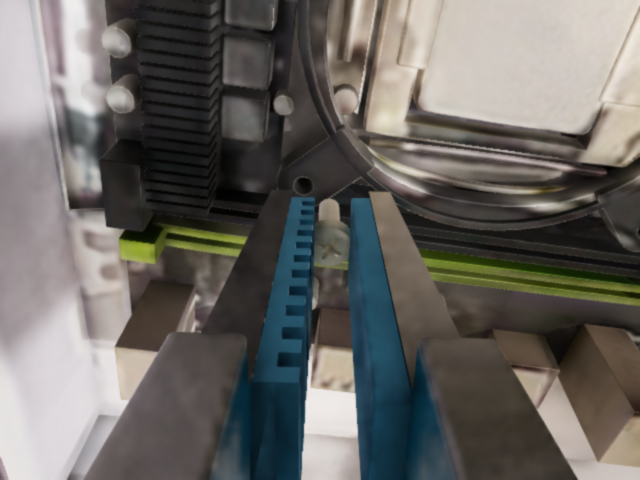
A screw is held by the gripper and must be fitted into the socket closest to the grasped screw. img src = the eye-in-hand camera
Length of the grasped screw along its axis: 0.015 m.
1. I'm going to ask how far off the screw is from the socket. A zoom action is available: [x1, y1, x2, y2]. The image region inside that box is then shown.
[280, 130, 410, 260]
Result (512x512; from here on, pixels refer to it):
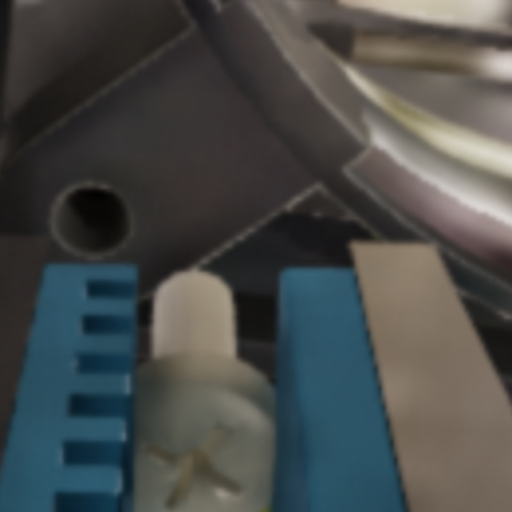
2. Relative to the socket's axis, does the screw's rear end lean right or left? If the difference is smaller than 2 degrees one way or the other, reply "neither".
neither
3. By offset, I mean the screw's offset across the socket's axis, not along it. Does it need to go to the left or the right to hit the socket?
left
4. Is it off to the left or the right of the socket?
right
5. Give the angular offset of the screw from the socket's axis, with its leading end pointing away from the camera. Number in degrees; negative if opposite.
1
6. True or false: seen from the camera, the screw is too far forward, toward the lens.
True
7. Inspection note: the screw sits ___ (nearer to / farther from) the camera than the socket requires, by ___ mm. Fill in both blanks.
Nearer to, 3 mm
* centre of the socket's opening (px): (91, 221)
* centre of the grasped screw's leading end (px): (193, 302)
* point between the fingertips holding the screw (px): (194, 427)
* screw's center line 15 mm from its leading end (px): (194, 465)
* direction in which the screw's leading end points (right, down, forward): [0.01, -0.53, 0.85]
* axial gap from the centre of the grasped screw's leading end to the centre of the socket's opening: 13 mm
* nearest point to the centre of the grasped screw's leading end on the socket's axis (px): (75, 339)
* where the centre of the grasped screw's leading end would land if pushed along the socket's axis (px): (197, 185)
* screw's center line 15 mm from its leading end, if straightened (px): (187, 469)
